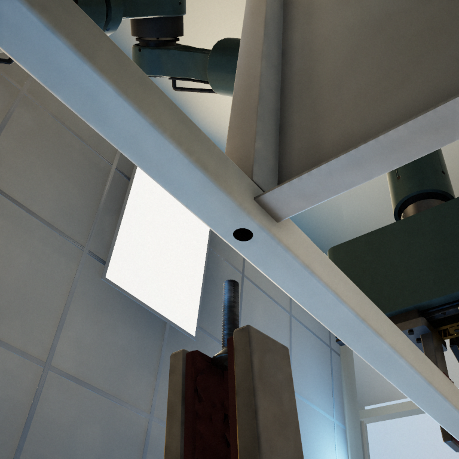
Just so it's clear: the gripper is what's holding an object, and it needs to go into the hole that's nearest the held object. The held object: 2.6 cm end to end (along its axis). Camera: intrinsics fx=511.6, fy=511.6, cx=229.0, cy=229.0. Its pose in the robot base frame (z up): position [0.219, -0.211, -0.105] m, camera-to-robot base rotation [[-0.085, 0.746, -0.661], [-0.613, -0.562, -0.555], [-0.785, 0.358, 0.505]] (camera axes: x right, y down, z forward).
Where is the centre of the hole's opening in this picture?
[243, 234]

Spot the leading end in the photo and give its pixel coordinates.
[230, 282]

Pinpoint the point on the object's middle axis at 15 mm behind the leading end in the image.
[230, 327]

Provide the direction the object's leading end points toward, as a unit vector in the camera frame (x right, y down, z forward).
[0.01, -0.76, 0.65]

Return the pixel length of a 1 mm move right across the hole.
3.2

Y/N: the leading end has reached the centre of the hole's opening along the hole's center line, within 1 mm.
no

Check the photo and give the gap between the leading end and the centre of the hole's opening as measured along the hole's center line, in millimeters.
17.4 mm

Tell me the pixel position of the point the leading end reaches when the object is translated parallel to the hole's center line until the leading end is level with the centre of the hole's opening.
[235, 238]

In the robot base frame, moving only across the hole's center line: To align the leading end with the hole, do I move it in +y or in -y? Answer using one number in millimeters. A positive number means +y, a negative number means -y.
0.0

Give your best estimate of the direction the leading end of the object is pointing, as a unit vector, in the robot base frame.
[-1.00, 0.06, 0.05]

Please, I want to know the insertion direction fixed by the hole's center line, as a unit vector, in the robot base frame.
[-1.00, 0.00, 0.00]

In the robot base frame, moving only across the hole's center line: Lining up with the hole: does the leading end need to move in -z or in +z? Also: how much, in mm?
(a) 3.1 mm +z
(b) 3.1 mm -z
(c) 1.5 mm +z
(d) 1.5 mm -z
b

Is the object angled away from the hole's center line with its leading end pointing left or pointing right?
left

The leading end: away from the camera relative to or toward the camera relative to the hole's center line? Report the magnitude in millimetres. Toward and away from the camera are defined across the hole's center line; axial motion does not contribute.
away, 2.0 mm

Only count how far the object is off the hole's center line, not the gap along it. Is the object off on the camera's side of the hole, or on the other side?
the other side

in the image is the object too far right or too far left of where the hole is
too far left

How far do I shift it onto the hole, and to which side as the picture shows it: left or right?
2.3 mm to the right

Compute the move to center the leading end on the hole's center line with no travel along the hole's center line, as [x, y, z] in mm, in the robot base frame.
[0.0, 0.0, -3.1]

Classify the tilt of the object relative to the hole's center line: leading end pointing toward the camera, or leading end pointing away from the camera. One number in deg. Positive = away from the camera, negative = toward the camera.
-1
